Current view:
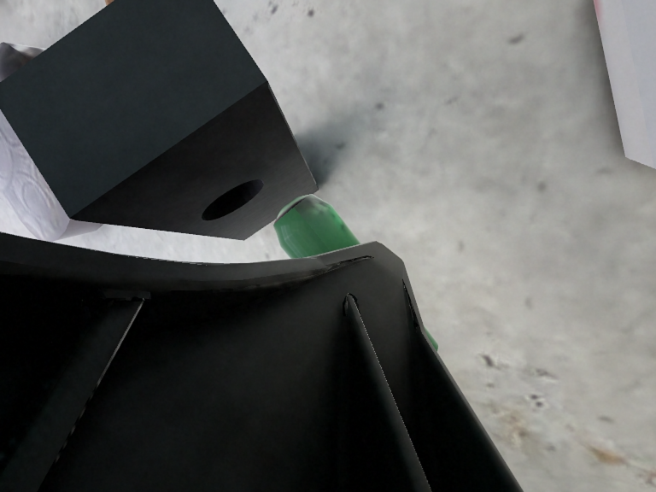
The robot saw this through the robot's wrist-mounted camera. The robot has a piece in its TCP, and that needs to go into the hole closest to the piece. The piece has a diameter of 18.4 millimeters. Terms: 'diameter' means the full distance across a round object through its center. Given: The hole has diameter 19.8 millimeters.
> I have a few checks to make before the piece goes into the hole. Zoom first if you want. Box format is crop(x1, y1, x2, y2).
crop(220, 70, 420, 270)
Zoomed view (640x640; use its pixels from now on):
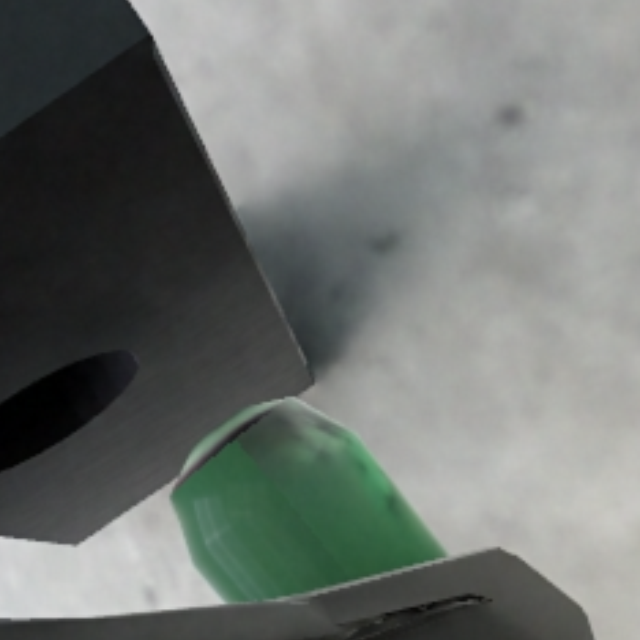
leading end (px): (217, 429)
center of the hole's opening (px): (42, 418)
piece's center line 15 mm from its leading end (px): (325, 562)
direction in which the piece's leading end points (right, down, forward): [-0.63, -0.78, -0.08]
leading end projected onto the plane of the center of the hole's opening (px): (157, 339)
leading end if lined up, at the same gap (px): (101, 507)
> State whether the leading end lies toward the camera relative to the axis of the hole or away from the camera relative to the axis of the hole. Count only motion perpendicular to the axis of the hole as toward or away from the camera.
toward
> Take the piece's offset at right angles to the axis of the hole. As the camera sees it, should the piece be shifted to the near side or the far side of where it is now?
the far side
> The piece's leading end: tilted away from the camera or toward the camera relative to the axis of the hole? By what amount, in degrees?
toward, 6.8 degrees
